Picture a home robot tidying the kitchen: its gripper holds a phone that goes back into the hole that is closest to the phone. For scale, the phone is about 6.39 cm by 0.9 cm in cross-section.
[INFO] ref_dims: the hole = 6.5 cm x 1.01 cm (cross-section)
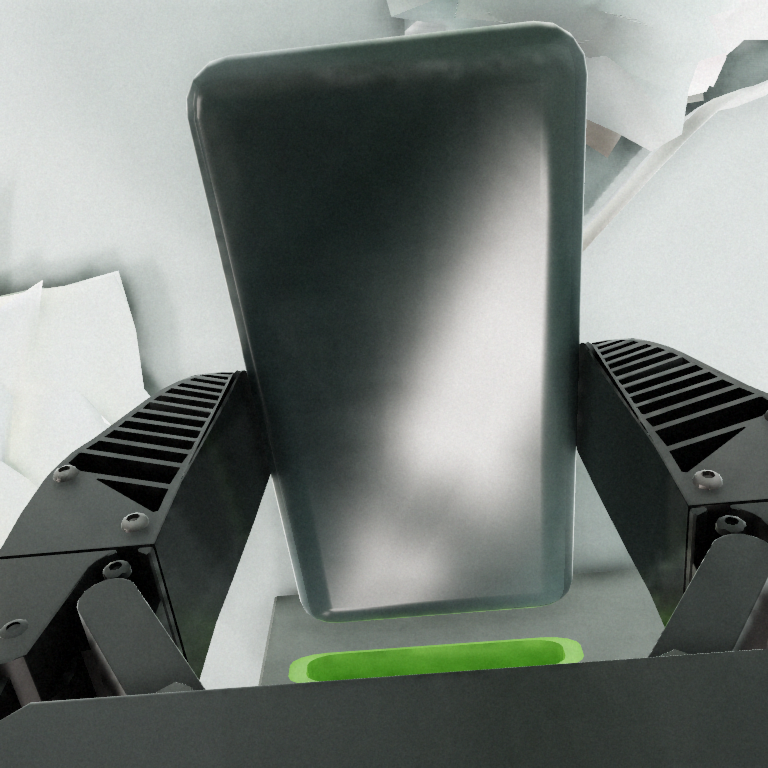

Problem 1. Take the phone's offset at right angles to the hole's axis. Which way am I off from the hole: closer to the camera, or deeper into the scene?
Closer to the camera.
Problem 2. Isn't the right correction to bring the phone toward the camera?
No
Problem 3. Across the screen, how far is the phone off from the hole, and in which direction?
1.6 mm to the right
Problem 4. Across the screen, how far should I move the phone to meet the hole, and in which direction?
1.6 mm to the left
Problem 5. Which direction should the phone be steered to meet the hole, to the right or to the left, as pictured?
It should be steered to the left.
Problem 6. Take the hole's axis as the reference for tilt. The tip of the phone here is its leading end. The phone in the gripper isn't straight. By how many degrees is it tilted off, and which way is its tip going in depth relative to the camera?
11°, tip away from the camera
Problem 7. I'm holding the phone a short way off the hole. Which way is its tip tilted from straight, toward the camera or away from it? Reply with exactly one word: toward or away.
away
